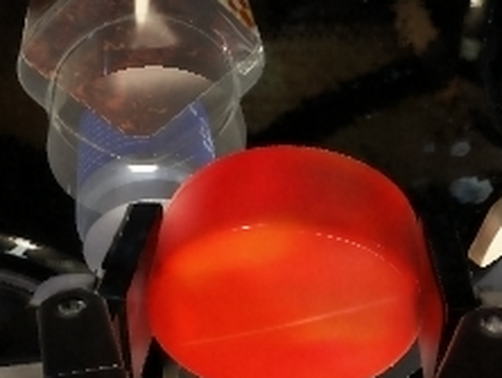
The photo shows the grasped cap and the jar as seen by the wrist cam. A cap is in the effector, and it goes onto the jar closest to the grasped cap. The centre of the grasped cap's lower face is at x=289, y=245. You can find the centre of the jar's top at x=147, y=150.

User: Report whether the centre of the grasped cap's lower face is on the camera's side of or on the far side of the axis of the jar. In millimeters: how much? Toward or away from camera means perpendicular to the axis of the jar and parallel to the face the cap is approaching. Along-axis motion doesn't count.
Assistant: 2.8 mm to the far side

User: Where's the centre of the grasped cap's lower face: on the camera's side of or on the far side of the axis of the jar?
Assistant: far side

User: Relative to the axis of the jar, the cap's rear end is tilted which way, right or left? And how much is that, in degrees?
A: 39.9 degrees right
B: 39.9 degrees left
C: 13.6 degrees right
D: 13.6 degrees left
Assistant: D

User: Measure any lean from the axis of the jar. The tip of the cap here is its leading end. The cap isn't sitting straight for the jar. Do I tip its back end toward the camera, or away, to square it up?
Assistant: Away

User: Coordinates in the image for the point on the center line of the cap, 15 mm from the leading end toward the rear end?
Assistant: x=286, y=296

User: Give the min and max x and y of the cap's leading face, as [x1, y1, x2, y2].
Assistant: [161, 143, 418, 325]

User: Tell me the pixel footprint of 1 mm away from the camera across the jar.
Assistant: 3.0

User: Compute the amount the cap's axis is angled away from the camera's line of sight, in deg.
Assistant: 44.6

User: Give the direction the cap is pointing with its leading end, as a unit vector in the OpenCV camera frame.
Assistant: [0.06, -0.60, 0.80]

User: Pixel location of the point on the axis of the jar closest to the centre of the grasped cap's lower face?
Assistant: x=158, y=261

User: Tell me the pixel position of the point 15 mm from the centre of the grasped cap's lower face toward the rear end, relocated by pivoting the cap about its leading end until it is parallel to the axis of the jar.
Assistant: x=304, y=299

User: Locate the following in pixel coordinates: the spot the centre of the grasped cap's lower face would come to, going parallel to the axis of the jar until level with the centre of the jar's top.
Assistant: x=259, y=138
